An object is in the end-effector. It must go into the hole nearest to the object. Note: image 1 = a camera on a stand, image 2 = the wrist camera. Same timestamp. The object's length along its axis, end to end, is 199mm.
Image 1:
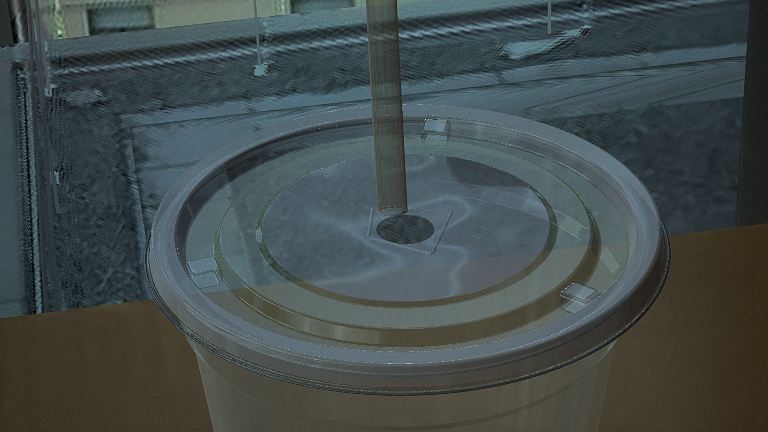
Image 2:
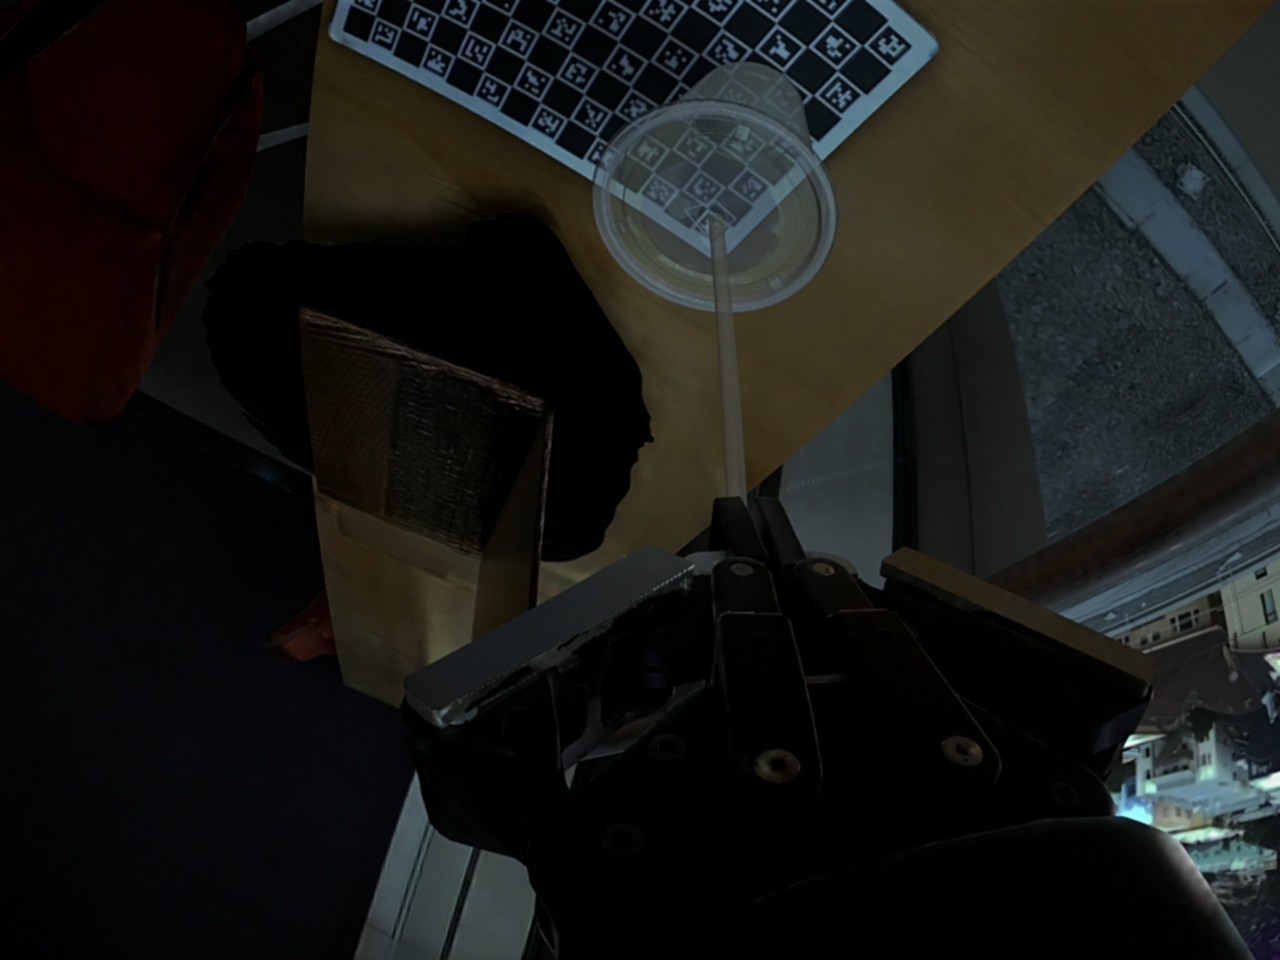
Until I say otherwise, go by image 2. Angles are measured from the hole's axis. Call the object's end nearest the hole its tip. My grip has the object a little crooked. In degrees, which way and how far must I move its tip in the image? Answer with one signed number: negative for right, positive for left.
-13°
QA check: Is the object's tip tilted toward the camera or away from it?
The tip is tilted 5° toward the camera.
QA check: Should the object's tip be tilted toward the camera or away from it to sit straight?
The tip should be tilted 5° away from the camera.
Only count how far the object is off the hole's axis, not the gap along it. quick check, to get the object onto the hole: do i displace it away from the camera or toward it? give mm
away from the camera, 3.0 mm
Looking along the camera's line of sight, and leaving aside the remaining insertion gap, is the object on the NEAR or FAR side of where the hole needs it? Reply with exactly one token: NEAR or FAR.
NEAR
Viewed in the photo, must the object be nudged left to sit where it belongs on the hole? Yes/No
Yes
